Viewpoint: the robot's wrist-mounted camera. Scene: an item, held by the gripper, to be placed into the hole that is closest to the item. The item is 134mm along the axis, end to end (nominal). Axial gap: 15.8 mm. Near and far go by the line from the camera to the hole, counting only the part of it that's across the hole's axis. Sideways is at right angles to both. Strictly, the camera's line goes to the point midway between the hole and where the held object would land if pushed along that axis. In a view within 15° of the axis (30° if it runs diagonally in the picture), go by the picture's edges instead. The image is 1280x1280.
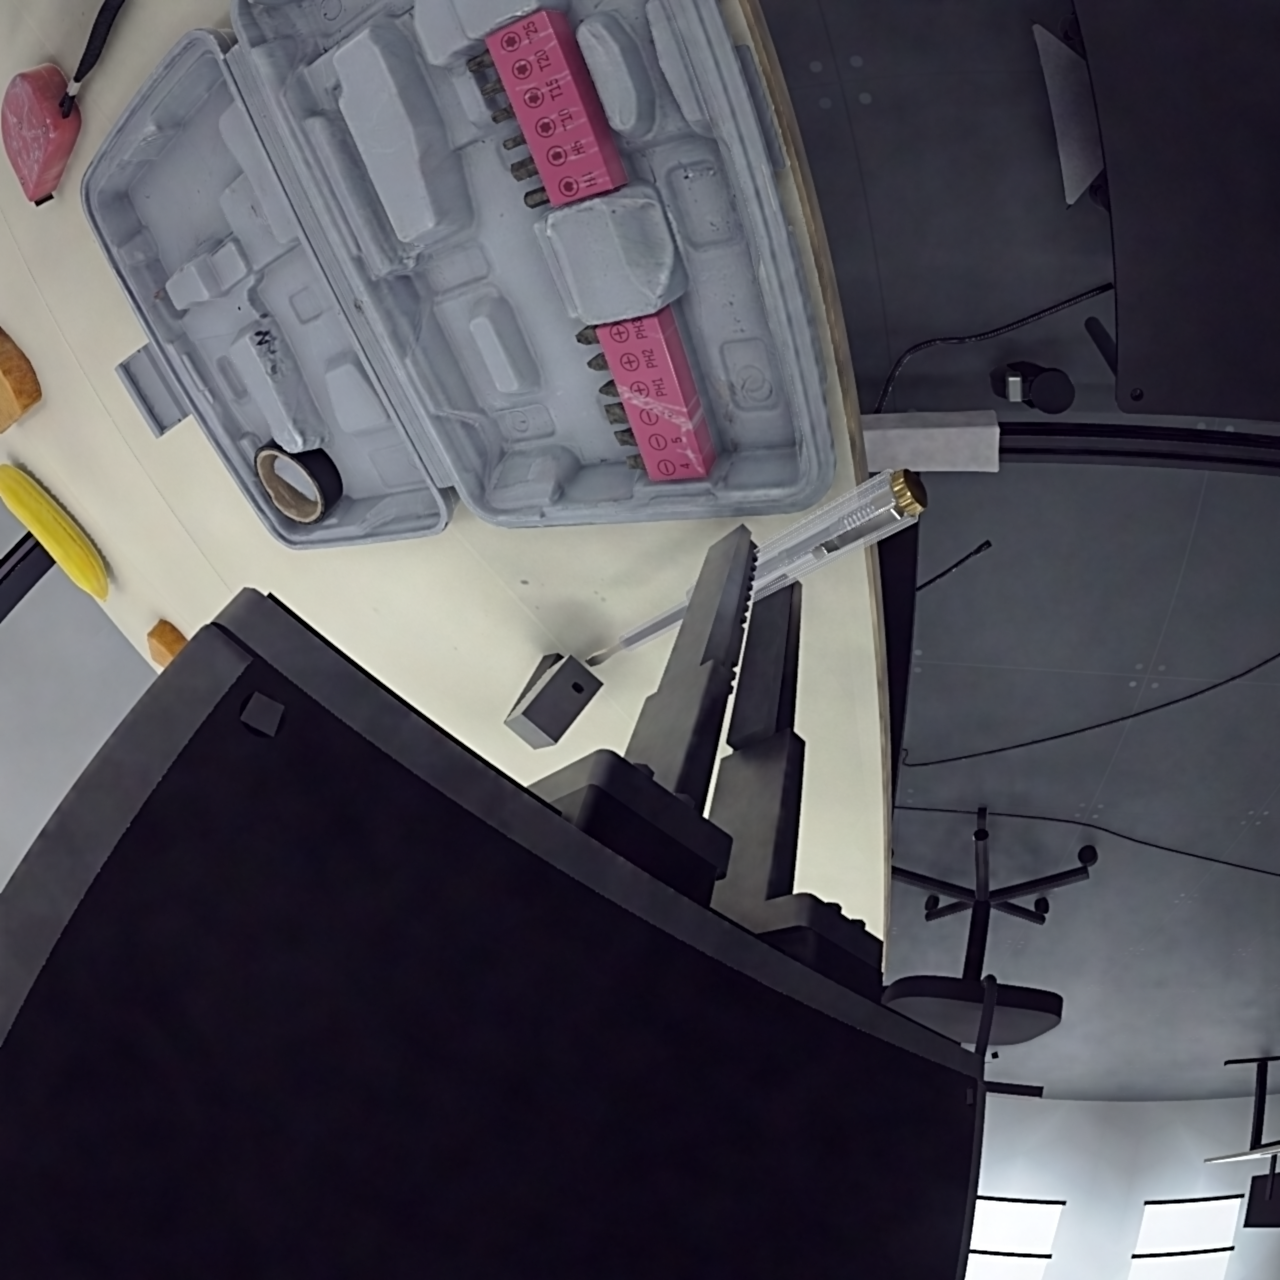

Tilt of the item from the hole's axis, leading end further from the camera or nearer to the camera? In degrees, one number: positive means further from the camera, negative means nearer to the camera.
-18
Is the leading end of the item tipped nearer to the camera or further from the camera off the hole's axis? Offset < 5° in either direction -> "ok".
Nearer
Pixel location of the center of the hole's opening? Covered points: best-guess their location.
[577, 688]
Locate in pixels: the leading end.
[588, 663]
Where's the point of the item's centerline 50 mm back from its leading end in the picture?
[678, 615]
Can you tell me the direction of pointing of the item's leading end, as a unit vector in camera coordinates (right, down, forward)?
[-0.60, 0.32, 0.74]
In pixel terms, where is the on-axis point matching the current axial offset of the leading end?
[589, 681]
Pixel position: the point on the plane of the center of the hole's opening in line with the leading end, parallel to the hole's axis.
[576, 670]
